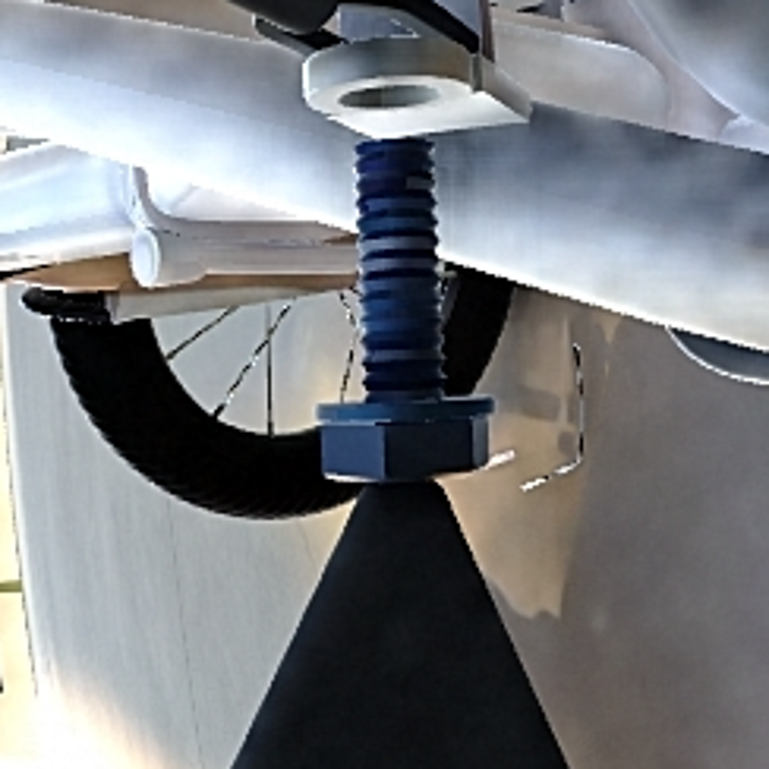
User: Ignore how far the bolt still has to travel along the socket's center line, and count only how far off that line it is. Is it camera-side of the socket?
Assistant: Yes.

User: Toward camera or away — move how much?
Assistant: 3.2 mm away from the camera.

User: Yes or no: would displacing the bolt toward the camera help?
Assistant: No
